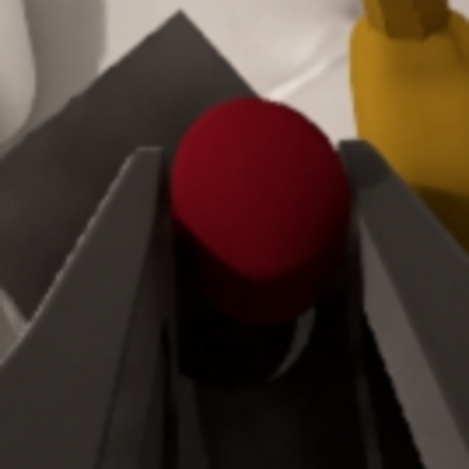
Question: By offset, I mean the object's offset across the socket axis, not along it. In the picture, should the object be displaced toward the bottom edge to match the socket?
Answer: Yes

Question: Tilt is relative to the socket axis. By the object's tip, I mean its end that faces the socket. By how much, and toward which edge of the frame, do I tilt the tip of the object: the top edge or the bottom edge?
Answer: 2° toward the bottom edge

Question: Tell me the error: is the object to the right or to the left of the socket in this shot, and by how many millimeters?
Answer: To the right, 3 millimeters
